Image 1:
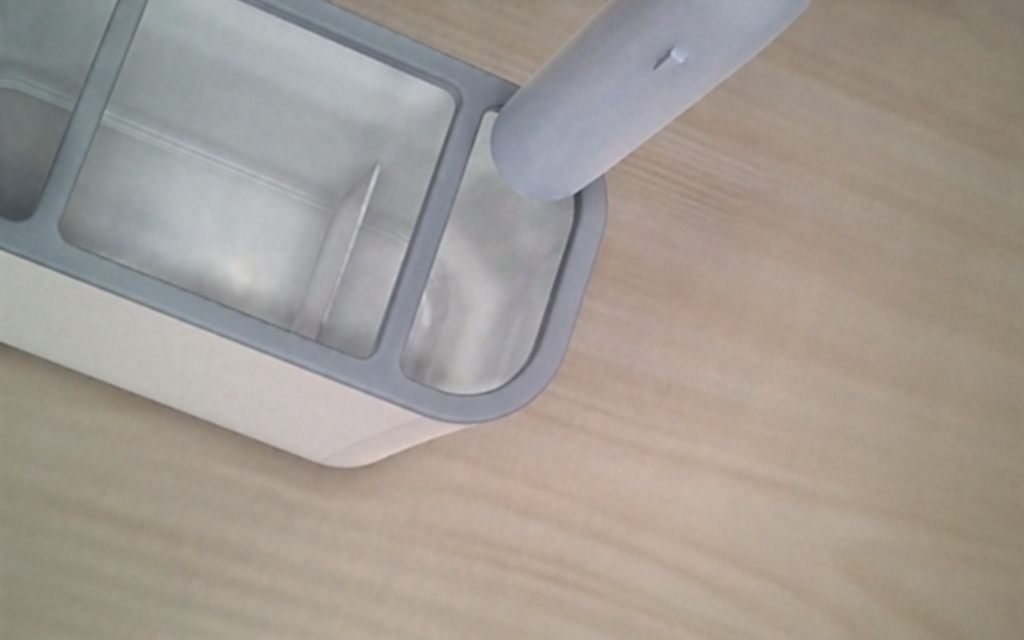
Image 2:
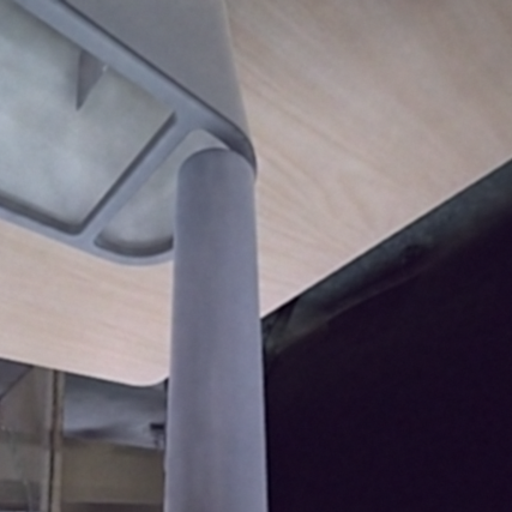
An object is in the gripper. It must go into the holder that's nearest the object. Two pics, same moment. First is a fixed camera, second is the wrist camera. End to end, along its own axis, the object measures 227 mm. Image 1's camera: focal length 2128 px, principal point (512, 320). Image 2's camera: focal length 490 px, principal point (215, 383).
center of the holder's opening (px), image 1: (503, 257)
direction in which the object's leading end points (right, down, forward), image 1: [-0.25, 0.15, 0.96]
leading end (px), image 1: (542, 147)
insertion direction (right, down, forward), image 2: [-0.09, -0.92, 0.38]
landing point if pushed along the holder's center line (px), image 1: (534, 153)
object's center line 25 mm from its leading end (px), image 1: (574, 119)
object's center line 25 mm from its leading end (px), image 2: (215, 240)

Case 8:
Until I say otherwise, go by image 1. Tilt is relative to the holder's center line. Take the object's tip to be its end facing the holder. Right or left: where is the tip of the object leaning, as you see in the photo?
right
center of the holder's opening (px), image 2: (170, 210)
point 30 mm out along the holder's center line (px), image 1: (550, 227)

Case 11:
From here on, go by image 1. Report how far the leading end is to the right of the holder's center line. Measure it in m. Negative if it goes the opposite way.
+0.0072

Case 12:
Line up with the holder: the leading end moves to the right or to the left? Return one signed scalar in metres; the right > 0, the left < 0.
-0.0072
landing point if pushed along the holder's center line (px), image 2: (214, 164)
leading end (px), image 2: (215, 176)
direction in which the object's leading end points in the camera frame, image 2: [0.00, -0.92, 0.38]
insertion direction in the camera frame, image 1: [-0.33, 0.18, 0.93]
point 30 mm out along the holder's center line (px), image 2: (174, 280)

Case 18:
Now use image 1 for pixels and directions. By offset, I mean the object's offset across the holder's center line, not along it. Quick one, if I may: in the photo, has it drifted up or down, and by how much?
Up, 24.1 mm

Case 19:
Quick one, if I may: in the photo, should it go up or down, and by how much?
Down, 24.1 mm

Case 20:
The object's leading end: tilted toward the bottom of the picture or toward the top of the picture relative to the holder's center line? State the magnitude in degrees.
2° up

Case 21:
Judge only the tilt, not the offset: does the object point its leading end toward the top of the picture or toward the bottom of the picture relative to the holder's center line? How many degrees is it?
2° up
